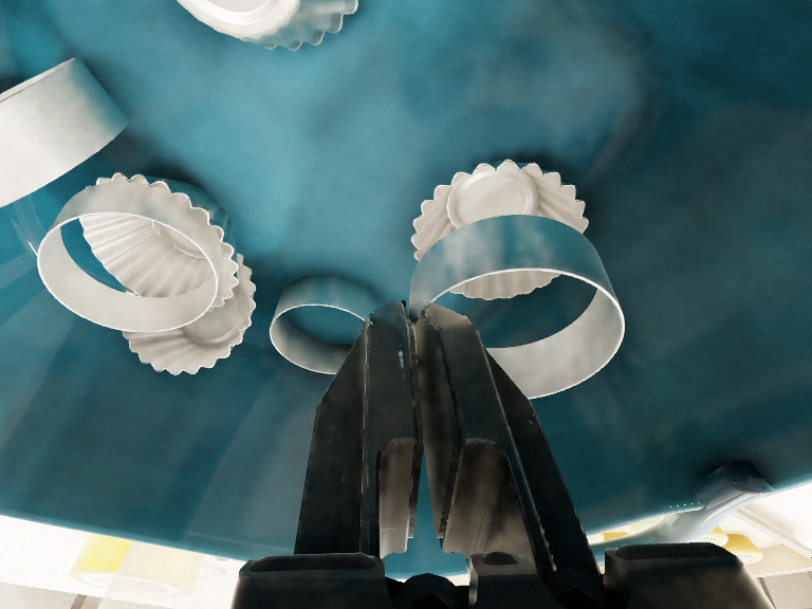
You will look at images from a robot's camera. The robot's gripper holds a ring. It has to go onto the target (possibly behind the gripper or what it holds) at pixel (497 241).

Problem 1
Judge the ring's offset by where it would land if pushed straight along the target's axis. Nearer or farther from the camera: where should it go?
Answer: farther
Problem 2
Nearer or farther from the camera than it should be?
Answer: nearer
